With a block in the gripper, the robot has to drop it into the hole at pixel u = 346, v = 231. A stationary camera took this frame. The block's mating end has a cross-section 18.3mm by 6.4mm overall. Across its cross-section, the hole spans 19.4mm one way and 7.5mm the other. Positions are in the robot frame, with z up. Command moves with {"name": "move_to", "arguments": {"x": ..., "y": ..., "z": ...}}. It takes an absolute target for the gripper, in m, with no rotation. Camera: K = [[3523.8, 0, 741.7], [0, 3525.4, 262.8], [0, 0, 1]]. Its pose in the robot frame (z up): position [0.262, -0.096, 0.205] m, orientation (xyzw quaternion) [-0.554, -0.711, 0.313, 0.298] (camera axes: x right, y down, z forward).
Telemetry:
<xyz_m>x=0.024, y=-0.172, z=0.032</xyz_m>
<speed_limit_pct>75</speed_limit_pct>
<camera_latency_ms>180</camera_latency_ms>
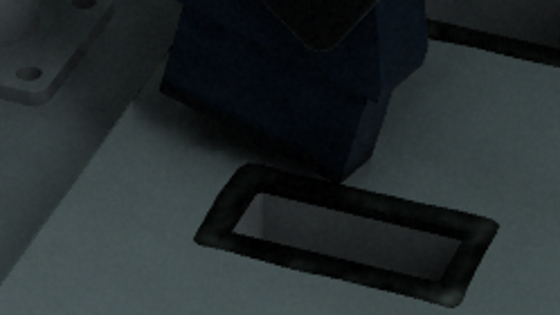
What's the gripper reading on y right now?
-0.172

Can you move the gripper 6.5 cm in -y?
{"name": "move_to", "arguments": {"x": 0.024, "y": -0.237, "z": 0.032}}

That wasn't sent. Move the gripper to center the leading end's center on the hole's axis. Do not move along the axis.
{"name": "move_to", "arguments": {"x": 0.032, "y": -0.162, "z": 0.032}}
